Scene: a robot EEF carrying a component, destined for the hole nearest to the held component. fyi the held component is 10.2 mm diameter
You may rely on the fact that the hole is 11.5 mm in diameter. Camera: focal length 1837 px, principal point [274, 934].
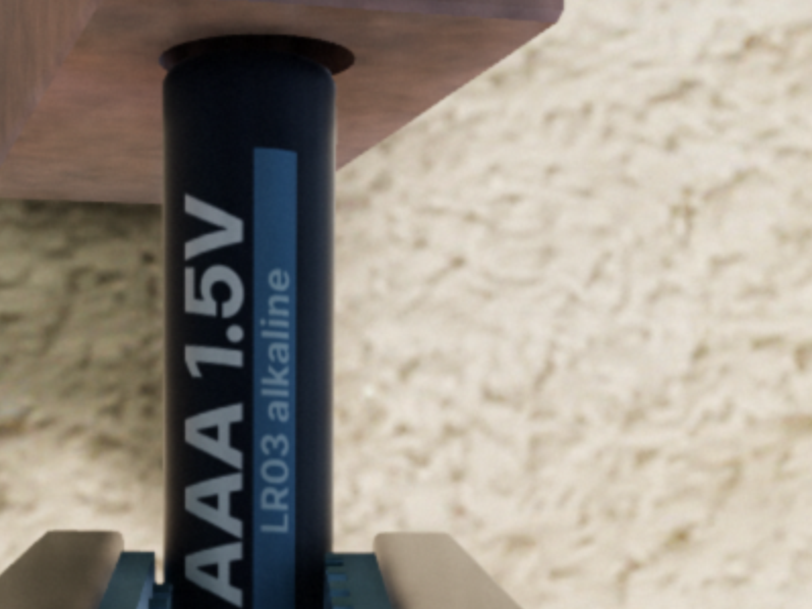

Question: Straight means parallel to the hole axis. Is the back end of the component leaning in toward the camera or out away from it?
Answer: toward
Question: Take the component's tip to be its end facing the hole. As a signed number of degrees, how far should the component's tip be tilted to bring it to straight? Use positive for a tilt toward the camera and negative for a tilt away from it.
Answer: +6°
